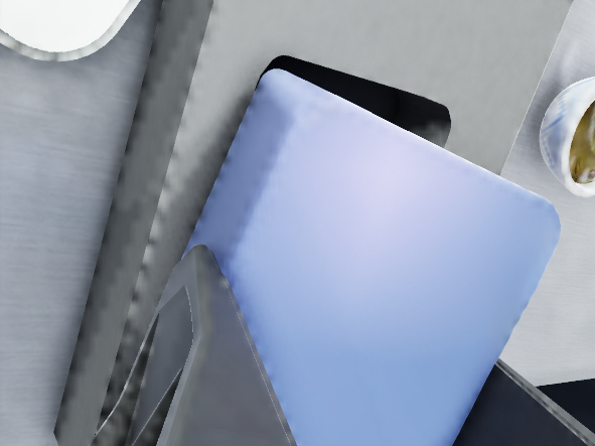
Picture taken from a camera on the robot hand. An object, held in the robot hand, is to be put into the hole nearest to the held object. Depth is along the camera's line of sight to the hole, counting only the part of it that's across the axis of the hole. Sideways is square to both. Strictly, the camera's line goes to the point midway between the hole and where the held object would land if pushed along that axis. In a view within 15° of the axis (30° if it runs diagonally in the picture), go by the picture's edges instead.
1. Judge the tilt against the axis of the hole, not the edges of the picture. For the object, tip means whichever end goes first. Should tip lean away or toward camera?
toward
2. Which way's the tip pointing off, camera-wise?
Away from the camera.
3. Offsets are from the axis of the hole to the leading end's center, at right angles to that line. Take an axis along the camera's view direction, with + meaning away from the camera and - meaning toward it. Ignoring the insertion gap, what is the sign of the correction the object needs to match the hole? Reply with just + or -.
+
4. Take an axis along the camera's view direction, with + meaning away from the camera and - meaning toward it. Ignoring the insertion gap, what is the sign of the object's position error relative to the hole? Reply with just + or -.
-
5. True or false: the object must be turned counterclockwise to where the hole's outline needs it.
True
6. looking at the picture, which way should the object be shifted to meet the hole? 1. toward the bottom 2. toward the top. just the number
2
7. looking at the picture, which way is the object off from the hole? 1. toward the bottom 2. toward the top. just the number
1
